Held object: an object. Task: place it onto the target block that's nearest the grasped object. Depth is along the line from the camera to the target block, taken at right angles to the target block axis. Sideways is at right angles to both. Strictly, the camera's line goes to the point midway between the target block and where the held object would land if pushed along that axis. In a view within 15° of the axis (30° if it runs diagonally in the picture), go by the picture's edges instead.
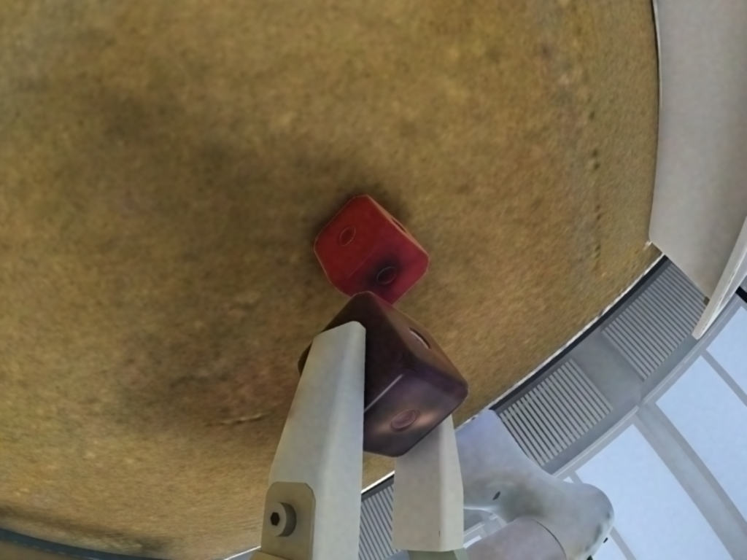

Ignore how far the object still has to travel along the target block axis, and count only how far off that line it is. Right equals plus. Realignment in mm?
20.9 mm

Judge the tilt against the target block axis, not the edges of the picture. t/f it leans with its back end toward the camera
true
